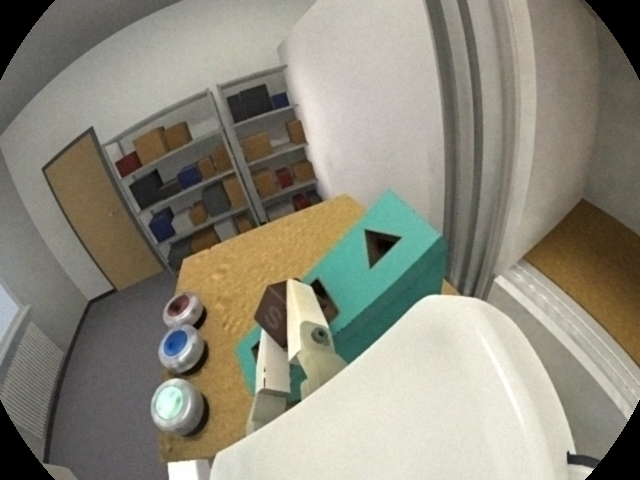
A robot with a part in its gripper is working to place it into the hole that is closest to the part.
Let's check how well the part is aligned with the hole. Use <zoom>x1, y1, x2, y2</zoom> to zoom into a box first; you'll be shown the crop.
<zoom>250, 260, 360, 370</zoom>
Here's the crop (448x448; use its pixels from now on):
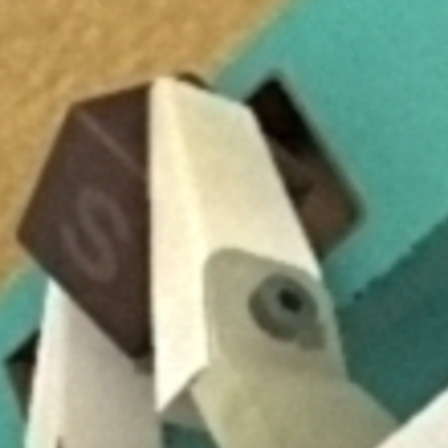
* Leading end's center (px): (218, 186)
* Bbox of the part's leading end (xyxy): [129, 66, 322, 301]
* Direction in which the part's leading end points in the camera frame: [0.54, -0.05, 0.84]
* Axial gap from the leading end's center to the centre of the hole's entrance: 7.6 mm
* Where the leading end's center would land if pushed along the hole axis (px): (245, 190)

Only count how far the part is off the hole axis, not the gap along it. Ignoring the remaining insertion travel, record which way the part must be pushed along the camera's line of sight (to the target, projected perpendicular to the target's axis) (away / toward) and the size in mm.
Toward, 2.4 mm

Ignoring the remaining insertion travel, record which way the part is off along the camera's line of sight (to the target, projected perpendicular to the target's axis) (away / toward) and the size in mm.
Away, 2.4 mm

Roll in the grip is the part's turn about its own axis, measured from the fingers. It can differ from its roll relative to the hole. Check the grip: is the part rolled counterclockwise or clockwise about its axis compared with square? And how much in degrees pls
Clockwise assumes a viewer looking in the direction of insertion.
Counterclockwise, 7°

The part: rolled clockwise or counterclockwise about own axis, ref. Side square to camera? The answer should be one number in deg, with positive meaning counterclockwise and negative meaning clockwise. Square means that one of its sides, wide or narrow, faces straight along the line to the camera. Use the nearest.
+30

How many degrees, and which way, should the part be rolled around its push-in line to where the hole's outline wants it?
10° clockwise.

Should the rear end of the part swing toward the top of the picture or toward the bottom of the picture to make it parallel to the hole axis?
Up

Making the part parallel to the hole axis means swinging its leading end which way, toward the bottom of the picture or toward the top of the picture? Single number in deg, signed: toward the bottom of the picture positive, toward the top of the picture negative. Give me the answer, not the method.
+21

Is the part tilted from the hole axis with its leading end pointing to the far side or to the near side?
Far side

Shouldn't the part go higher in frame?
No

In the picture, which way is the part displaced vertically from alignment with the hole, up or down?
Up
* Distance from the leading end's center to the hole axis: 2.7 mm
